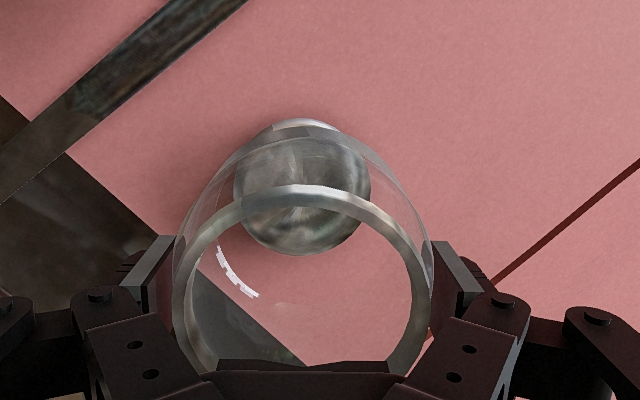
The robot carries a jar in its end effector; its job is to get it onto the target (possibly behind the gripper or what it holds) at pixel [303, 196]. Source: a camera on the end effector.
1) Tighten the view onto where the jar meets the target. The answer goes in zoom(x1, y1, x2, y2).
zoom(160, 20, 490, 350)
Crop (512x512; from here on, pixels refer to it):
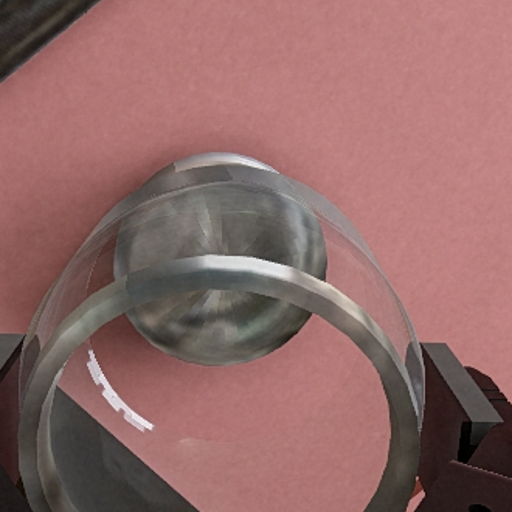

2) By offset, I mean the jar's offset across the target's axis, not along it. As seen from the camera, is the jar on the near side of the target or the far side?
near

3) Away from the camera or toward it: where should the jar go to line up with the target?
Away from it

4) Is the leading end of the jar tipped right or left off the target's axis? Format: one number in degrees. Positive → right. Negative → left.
6

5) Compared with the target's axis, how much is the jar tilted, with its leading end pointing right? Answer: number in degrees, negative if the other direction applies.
6
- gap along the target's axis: 57.5 mm
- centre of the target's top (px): (223, 273)
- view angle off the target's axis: 19°
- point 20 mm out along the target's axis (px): (228, 294)
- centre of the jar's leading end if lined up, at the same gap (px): (242, 345)
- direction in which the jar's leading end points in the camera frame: [-0.01, -0.32, 0.95]

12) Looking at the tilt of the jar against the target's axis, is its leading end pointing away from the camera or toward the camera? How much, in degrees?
2° away

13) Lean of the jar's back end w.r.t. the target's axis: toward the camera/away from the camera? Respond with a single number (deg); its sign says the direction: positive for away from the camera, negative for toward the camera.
-2
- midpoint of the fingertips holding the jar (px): (224, 378)
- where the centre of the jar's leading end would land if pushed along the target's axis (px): (210, 251)
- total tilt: 6°
